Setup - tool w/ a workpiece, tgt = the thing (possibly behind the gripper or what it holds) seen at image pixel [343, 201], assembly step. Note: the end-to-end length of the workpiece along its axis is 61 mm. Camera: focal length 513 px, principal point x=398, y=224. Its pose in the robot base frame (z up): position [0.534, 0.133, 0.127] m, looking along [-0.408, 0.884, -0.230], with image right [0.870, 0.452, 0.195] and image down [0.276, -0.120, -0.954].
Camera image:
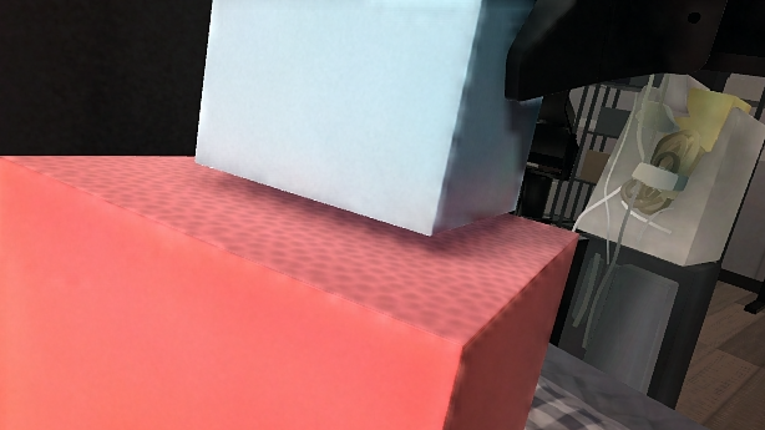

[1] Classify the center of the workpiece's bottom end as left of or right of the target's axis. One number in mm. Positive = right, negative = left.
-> 7
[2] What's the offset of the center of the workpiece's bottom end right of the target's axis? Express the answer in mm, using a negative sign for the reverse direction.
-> 7
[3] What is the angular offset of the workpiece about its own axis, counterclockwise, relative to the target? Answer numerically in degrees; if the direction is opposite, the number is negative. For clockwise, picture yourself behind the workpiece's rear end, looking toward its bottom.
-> -0.3
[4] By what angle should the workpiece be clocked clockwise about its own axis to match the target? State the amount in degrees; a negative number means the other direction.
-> -0.3
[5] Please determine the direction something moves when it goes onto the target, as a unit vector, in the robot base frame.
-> [0.00, 0.00, -1.00]
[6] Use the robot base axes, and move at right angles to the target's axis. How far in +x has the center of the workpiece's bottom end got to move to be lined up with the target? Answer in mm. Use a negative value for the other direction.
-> -3
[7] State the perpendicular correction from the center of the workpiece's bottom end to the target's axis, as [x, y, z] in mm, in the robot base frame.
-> [-3.4, -7.2, 0.0]
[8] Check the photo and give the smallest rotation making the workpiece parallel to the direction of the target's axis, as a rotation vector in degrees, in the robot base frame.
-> [1, 0, 0]
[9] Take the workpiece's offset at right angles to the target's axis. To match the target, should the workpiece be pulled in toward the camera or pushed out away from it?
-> Pulled in
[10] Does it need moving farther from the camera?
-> No.
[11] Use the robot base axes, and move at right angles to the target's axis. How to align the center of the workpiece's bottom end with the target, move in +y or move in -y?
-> -y
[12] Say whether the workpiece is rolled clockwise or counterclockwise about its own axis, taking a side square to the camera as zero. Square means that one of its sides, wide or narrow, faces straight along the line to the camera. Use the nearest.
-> Clockwise
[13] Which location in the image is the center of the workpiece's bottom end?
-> x=372, y=190
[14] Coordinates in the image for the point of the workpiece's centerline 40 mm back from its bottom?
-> x=404, y=23
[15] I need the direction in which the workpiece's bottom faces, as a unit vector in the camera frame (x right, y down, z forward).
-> [-0.20, 0.96, 0.21]
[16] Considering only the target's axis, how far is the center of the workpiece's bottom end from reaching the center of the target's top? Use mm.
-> 3 mm
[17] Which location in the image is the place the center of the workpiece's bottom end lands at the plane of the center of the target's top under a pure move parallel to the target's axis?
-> x=369, y=202
